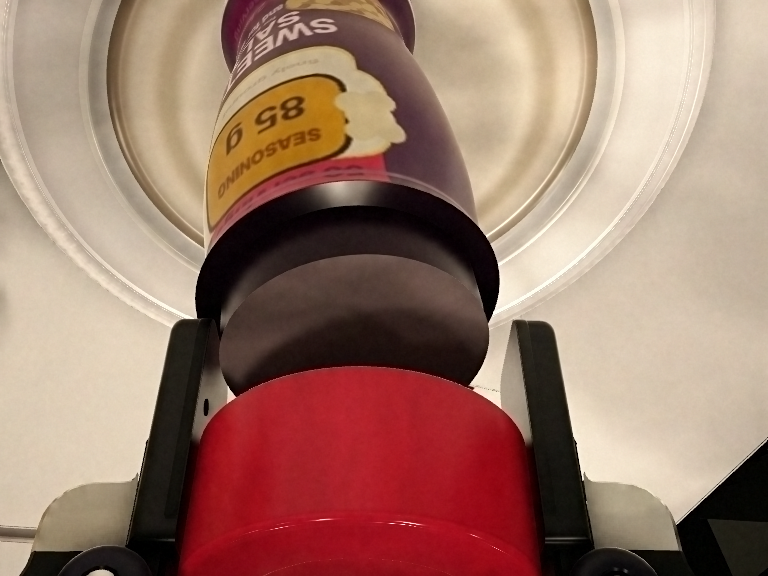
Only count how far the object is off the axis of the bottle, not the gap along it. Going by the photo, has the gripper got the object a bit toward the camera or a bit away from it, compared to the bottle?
A bit away from the camera, 10.3 mm.
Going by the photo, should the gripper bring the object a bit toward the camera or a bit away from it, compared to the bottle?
A bit toward the camera, 10.3 mm.
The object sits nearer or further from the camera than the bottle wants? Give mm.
Further, 10.3 mm.
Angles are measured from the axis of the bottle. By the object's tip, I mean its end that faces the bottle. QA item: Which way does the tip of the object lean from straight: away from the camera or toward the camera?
The tip leans 3° toward the camera.
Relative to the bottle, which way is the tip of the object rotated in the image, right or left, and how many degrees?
Right, 7 degrees
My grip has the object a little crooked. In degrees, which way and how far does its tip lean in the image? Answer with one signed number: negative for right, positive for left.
-7°
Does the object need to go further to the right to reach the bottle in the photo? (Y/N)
Y
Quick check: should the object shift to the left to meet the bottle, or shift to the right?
It should shift to the right.
